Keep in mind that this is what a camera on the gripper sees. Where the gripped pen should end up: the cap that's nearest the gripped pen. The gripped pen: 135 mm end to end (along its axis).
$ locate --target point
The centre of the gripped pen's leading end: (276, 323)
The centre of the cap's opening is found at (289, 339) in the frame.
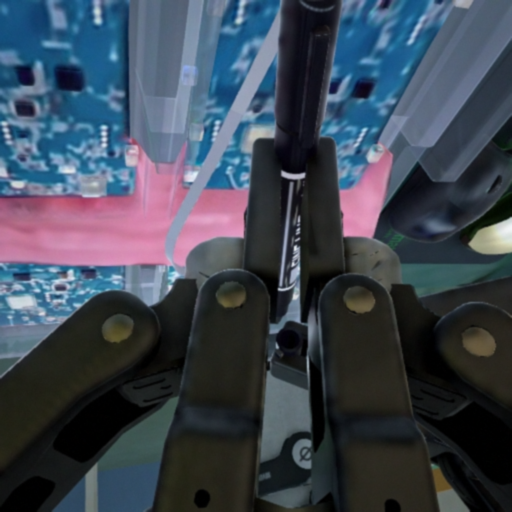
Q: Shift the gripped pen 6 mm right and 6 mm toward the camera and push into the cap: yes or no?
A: Yes. It's already straight, so go ahead.

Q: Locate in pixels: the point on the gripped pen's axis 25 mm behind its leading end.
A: (279, 296)

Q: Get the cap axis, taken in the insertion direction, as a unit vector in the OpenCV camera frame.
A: [0.01, 0.51, 0.86]

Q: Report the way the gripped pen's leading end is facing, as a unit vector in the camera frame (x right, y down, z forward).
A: [0.00, 0.51, 0.86]

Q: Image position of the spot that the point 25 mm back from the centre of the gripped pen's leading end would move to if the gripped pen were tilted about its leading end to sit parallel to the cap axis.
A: (278, 296)

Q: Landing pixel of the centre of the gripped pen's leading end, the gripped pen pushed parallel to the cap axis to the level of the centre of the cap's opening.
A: (276, 323)
